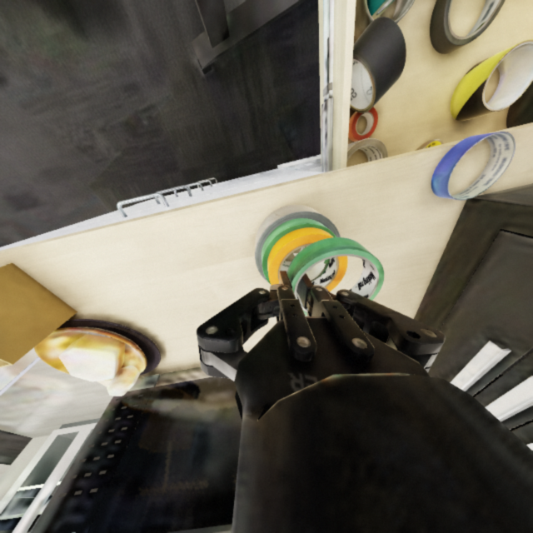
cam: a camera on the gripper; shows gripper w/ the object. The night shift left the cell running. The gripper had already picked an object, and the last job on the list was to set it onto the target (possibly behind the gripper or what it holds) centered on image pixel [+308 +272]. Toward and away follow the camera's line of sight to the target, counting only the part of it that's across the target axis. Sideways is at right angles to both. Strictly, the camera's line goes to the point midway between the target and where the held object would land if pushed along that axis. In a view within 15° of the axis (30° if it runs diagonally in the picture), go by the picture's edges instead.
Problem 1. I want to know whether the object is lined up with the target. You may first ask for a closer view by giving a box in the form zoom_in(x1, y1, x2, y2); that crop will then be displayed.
zoom_in(220, 160, 410, 350)
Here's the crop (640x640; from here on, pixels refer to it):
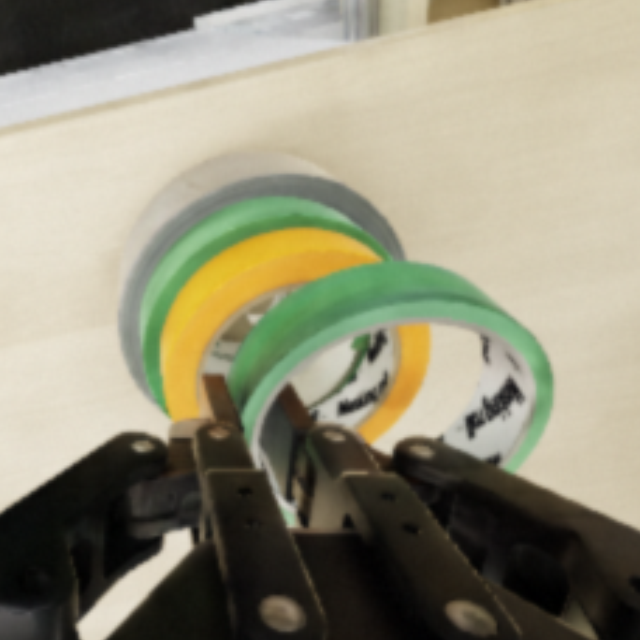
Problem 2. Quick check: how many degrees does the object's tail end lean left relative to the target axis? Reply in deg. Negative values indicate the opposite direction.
4
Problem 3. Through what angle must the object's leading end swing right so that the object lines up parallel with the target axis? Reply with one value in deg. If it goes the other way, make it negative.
-4
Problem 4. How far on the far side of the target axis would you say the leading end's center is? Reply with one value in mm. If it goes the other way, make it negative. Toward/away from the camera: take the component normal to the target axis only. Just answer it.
-7
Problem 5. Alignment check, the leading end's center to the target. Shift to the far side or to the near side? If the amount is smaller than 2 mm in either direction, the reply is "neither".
Far side
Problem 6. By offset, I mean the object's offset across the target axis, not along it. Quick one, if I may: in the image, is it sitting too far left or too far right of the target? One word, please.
right
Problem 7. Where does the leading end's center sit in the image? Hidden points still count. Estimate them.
(361, 387)
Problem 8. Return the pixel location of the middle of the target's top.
(298, 378)
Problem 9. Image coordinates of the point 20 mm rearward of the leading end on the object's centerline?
(383, 427)
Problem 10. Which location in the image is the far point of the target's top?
(349, 459)
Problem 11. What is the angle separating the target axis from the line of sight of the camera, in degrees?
39 degrees
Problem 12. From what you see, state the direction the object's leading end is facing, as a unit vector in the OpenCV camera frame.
[-0.01, -0.55, 0.84]
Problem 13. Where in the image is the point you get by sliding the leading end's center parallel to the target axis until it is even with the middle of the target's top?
(331, 344)
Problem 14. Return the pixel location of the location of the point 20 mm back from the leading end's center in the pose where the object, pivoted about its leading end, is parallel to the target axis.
(387, 425)
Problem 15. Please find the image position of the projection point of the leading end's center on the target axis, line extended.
(322, 424)
